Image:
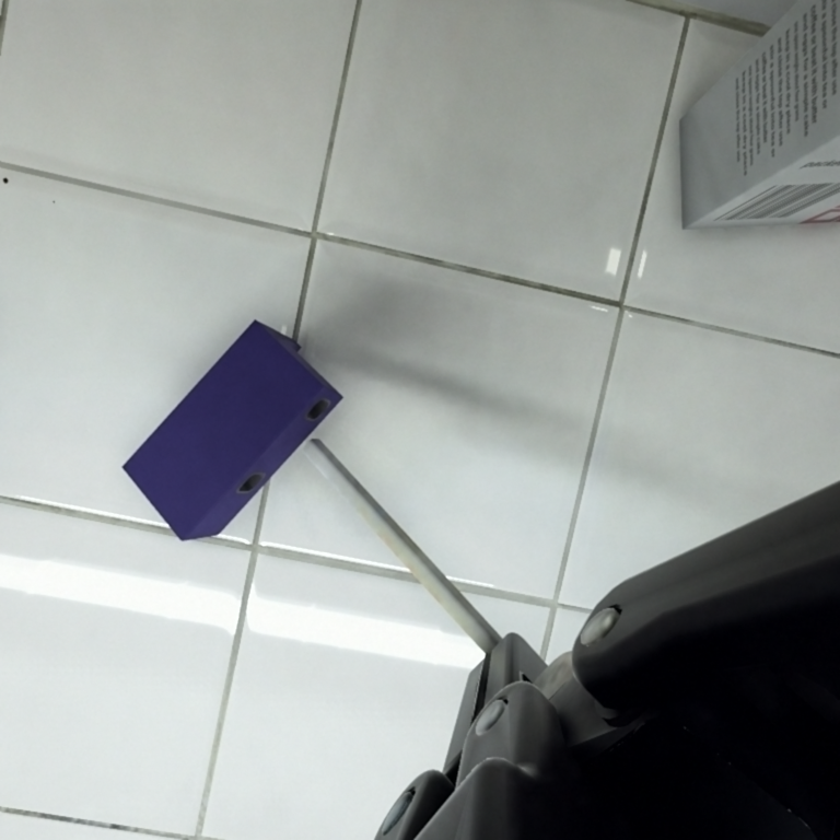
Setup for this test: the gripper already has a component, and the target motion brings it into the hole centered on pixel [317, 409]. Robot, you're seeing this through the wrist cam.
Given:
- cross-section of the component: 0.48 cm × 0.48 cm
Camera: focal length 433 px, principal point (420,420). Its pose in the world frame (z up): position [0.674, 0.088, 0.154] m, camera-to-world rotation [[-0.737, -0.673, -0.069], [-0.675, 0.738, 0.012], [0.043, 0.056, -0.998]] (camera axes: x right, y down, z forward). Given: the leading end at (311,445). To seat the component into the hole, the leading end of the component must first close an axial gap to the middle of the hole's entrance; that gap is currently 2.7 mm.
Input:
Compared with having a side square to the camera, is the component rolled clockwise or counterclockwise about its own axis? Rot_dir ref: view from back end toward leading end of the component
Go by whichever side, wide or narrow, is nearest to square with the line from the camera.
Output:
counterclockwise

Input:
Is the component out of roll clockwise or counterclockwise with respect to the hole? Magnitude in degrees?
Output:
Hard to tell from this view: somewhere between 10.0 degrees counterclockwise and 39.0 degrees counterclockwise. I'd look again from closer, or from another side.

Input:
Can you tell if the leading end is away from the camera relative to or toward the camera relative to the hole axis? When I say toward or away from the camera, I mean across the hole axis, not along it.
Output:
away

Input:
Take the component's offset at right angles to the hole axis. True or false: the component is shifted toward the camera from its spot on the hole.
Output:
False

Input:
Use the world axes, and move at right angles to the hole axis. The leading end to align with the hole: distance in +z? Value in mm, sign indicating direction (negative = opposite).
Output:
6.0

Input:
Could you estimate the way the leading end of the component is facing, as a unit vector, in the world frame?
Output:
[0.91, 0.00, -0.42]

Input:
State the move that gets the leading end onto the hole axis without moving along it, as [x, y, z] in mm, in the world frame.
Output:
[1.9, -9.2, 6.0]

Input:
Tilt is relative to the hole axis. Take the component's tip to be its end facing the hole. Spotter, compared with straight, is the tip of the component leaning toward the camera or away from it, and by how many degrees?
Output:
Away from the camera, 6.6°

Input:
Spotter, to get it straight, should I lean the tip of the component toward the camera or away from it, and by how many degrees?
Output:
Toward the camera, 6.6°

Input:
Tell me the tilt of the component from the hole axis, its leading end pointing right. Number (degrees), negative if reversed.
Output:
1.4

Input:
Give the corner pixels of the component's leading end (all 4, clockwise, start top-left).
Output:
(310,438), (321,438), (311,451), (300,452)

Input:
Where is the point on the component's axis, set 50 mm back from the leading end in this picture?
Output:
(440,587)

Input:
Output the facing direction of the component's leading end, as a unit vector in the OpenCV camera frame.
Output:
[-0.69, -0.64, 0.35]

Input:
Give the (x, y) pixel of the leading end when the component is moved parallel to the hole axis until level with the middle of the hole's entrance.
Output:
(304,438)
